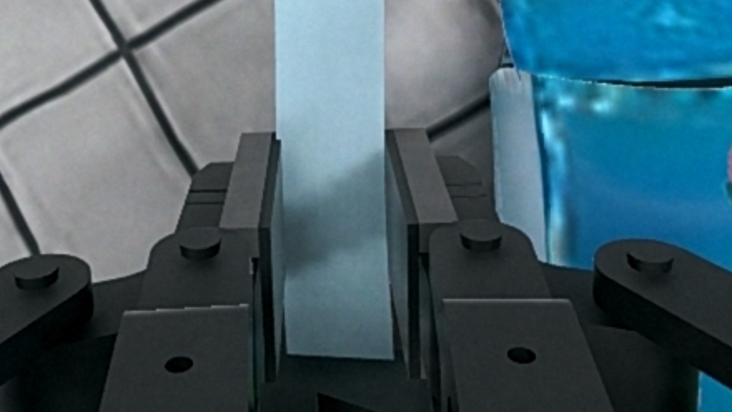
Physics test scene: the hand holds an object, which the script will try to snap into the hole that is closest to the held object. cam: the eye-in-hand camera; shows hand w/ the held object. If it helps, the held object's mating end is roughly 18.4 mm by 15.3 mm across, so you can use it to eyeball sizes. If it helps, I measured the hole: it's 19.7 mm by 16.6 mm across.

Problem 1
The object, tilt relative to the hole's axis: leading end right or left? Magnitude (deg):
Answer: Left, 0.9 degrees
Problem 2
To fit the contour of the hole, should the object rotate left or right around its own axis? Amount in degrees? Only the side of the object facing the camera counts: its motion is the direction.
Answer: Right, 6.4 degrees
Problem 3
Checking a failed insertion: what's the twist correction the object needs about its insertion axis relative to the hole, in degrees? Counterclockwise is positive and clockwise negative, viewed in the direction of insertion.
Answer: 6.4°
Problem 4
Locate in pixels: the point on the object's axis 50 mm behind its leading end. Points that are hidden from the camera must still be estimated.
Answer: (335,44)
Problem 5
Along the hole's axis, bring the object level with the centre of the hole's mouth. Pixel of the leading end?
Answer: (342,337)
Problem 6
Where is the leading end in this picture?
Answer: (341,329)
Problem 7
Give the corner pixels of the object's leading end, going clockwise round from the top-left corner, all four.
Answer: (295,302), (396,307), (392,359), (282,353)
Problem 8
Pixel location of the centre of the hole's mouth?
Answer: (342,323)
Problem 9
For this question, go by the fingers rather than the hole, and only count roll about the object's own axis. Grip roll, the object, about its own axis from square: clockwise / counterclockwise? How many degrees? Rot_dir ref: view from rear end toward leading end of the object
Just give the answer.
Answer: Clockwise, 7.2 degrees
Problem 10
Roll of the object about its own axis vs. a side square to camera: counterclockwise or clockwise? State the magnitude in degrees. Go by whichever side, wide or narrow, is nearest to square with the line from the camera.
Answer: Clockwise, 6.0 degrees
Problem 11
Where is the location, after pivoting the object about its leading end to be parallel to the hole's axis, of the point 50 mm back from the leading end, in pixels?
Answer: (330,43)
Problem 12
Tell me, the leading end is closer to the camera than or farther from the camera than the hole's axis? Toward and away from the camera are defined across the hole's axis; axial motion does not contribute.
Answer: Closer
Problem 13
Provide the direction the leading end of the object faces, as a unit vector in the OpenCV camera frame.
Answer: [0.03, 0.98, 0.20]
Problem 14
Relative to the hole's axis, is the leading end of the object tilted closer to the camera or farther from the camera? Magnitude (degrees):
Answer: Farther, 1.0 degrees
